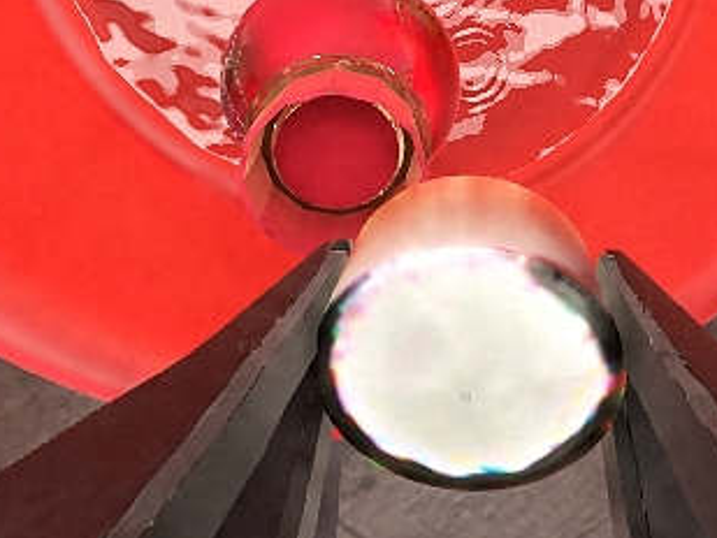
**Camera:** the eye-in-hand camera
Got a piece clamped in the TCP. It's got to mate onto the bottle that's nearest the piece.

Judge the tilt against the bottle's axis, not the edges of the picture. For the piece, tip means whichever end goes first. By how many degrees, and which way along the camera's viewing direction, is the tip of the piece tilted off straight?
2° toward the camera
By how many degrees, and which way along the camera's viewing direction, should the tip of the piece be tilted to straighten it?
2° away from the camera
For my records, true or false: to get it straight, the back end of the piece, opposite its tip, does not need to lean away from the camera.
True
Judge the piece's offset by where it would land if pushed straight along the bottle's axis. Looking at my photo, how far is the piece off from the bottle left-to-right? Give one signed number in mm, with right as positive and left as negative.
+24 mm
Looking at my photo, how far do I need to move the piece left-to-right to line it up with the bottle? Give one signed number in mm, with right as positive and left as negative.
-24 mm
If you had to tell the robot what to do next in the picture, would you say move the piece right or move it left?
I'd say move it left.
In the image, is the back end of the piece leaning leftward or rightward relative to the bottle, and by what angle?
Leftward, 12°
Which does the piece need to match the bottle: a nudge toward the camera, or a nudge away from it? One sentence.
It needs a nudge toward the camera.
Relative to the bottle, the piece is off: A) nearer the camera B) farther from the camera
B
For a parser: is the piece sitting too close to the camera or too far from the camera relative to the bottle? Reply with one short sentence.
It is too far from the camera.
